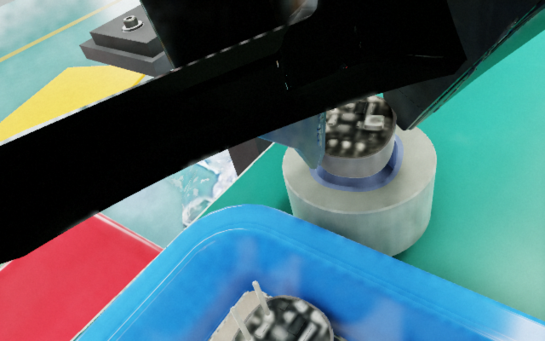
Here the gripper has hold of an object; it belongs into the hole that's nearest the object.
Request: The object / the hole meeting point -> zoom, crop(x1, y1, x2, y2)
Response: crop(290, 60, 480, 250)
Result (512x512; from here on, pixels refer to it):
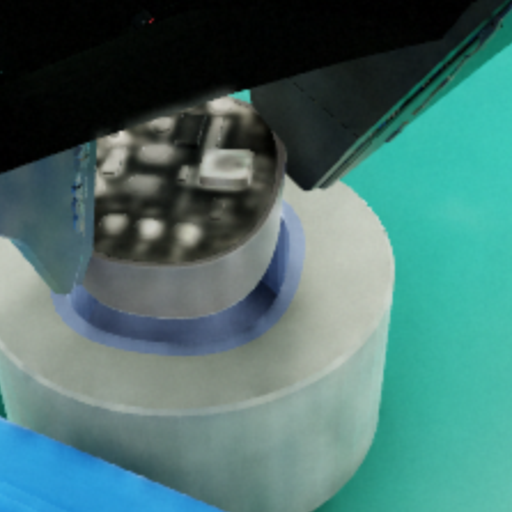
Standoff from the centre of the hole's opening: 4.1 mm
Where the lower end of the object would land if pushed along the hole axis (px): (177, 260)
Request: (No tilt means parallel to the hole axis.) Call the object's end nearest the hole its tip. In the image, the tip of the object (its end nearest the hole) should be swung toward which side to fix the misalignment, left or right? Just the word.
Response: left
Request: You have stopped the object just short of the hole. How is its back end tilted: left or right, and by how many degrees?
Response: Left, 2°
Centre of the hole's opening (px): (176, 257)
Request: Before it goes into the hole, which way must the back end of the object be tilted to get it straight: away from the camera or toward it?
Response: The back end must be tilted 8° away from the camera.
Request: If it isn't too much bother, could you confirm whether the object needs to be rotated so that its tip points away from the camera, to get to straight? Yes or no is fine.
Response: No
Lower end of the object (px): (176, 234)
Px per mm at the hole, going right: 8.3
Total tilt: 8°
